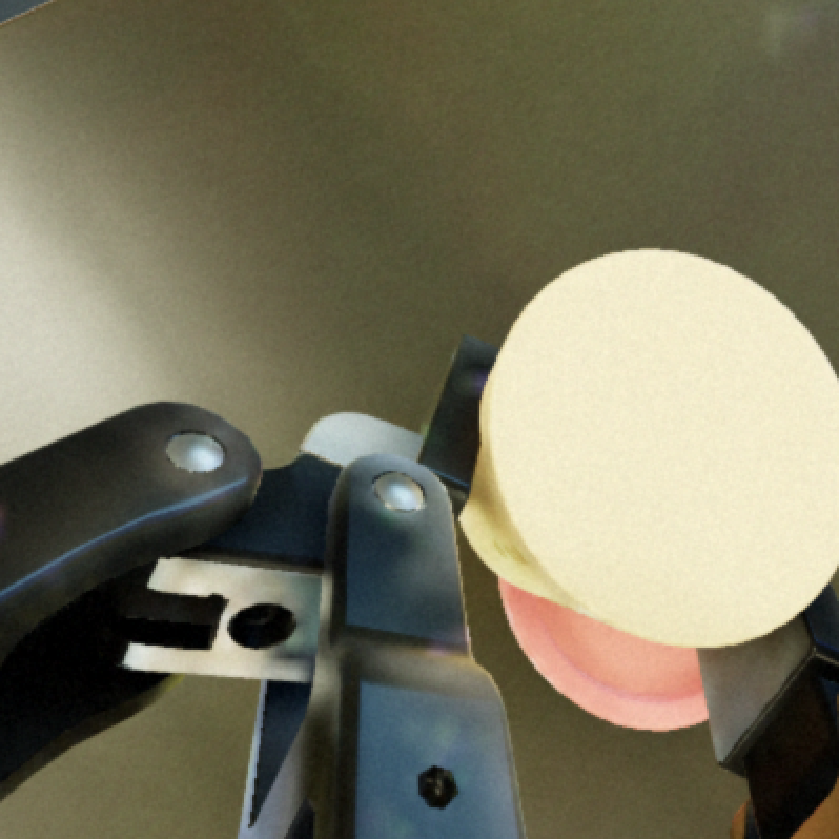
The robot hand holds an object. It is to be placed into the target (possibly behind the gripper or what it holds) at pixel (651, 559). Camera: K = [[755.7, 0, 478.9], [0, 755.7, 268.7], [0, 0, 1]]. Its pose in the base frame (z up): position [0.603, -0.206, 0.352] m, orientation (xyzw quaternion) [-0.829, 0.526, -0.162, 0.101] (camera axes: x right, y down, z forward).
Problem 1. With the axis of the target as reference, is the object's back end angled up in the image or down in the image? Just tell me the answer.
Up
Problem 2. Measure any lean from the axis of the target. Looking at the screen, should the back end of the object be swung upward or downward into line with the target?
downward
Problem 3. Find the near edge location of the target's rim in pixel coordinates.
(527, 571)
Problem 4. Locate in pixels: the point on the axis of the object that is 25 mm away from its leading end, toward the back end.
(602, 462)
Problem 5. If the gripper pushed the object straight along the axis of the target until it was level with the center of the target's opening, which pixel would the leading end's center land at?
(551, 484)
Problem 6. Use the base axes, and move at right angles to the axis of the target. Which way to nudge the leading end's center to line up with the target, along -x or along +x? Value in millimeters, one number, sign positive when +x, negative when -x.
-5
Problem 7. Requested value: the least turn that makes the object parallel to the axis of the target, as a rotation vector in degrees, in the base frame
[-1, -3, 0]
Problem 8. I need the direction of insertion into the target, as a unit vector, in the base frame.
[0.00, 0.00, -1.00]
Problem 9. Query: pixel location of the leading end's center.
(555, 483)
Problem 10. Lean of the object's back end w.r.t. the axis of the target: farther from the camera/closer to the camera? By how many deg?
2.0° farther
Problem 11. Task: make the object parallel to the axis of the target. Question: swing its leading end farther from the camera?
Yes
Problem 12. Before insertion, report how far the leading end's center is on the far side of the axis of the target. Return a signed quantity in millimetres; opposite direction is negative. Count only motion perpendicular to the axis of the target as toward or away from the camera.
-17
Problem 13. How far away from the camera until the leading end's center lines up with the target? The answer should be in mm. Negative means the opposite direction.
17
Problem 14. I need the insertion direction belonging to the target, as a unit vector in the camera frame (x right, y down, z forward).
[-0.16, 0.34, 0.93]
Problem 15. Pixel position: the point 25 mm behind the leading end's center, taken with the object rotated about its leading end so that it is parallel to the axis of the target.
(598, 470)
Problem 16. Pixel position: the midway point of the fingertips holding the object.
(593, 448)
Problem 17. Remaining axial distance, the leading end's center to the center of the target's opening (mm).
3 mm
